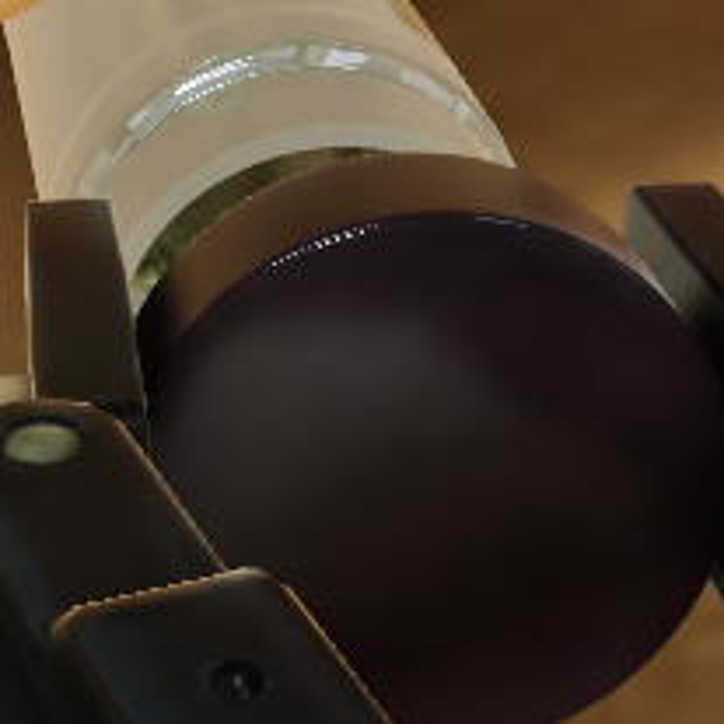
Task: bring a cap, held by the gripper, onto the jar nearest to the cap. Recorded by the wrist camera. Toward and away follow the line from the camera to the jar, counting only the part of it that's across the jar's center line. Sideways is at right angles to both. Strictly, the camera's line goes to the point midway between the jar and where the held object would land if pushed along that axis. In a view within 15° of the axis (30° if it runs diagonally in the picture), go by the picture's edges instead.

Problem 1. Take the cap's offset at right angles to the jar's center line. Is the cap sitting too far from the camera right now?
Yes
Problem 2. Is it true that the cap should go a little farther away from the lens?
No
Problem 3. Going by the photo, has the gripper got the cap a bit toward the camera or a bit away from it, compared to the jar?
A bit away from the camera, 2 mm.
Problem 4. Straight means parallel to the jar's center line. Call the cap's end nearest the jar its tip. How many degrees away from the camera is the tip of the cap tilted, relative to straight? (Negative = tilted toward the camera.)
6°
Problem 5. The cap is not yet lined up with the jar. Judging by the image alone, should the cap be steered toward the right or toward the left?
Toward the left
